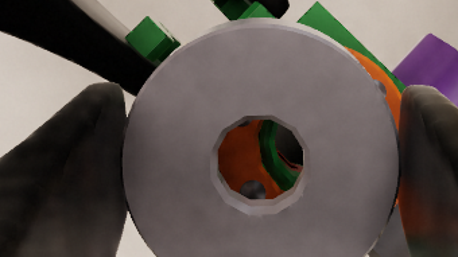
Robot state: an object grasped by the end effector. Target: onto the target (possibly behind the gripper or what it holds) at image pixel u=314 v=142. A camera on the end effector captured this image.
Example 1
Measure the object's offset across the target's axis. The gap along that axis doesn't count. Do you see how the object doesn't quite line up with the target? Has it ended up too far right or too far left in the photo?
It's ended up too far left.
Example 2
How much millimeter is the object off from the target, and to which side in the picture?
10.4 mm to the left
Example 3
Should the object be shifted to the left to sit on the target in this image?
No
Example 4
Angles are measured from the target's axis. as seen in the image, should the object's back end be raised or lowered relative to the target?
it should be raised.
